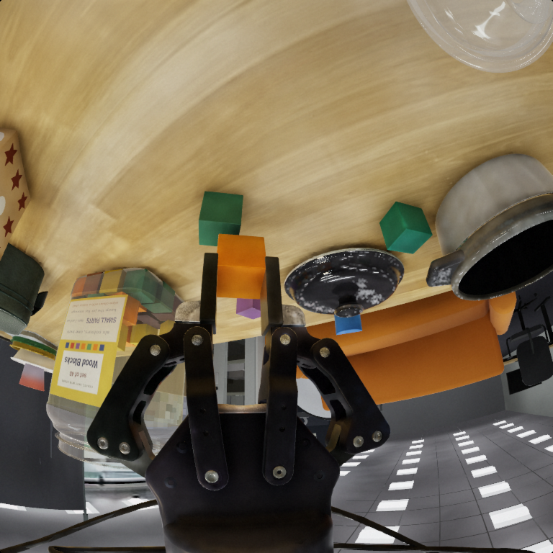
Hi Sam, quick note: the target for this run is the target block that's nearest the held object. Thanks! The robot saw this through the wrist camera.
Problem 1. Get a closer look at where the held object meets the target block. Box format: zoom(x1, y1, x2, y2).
zoom(150, 170, 320, 340)
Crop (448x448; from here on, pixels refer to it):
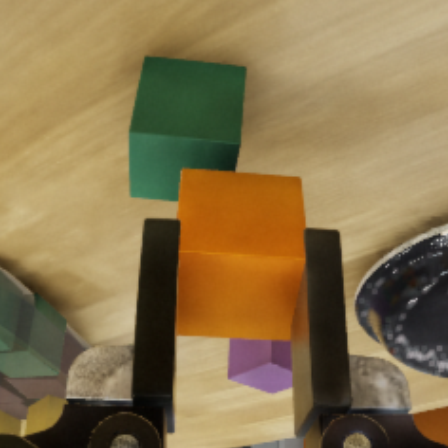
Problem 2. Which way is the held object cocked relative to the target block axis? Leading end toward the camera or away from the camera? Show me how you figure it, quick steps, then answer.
Leading end at (236, 215)
20 mm back along its center line: (236, 280)
If it were straight, that would be at (231, 293)
The difference has a component of 10.7 px toward the camera
At about 2.25 px/mm, that's 10.7 / 2.25 = 4.8 mm
Its tail end leans asin(4.8 / 20) = 14° that way, so its leading end points away from the camera
Answer: away
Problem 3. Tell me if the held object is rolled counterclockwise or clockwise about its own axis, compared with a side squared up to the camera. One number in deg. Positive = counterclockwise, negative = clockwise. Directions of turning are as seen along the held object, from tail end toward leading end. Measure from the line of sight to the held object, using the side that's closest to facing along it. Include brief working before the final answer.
Across its leading end, its midline runs from (178, 211) to (292, 219)
Square to the camera, that would run from (178, 215) to (293, 215)
So it's rolled about 5° clockwise
Answer: -5
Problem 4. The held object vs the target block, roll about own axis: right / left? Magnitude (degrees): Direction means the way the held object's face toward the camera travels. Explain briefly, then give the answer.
Across its leading end, its midline runs from (178, 211) to (292, 219)
Matched to the target block, that would run from (178, 210) to (292, 219)
So it's rolled about 1° left
Answer: left, 1 degree
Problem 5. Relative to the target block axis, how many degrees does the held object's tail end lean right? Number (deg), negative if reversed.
2
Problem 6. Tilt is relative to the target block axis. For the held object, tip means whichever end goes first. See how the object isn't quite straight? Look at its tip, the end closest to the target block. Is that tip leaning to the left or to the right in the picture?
Left
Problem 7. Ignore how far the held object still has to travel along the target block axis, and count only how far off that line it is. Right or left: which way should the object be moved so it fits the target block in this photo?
left
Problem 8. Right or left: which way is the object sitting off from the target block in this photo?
right
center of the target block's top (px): (181, 172)
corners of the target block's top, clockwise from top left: (127, 132), (241, 144), (229, 208), (128, 198)
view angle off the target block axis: 53 degrees
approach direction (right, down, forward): [-0.02, -0.88, 0.48]
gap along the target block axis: 11.1 mm
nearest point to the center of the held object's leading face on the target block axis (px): (176, 211)
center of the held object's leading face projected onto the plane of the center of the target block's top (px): (238, 176)
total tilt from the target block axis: 14 degrees
